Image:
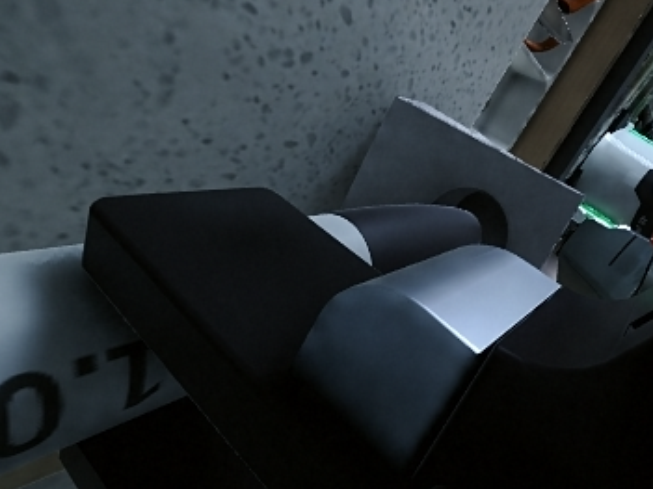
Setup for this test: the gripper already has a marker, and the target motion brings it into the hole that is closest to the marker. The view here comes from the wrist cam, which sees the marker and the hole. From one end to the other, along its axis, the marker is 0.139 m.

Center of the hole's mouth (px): x=462, y=235
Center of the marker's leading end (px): x=461, y=234
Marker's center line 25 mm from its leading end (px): x=410, y=249
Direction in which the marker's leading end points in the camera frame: [0.52, -0.13, 0.84]
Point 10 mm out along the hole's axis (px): x=453, y=238
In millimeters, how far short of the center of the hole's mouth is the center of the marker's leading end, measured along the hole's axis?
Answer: Hard to tell when looking along the axis: about 0 to 6 mm. A side view would help.
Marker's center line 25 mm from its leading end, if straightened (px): x=435, y=242
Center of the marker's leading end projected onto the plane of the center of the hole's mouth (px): x=462, y=234
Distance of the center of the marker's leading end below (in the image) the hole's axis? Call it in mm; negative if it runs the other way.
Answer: -0.4
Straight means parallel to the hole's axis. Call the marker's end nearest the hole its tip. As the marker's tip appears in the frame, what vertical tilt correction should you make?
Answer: Tip tilted down
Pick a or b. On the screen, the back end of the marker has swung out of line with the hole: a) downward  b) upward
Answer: a
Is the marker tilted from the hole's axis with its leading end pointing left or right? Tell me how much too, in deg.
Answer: 14 deg right
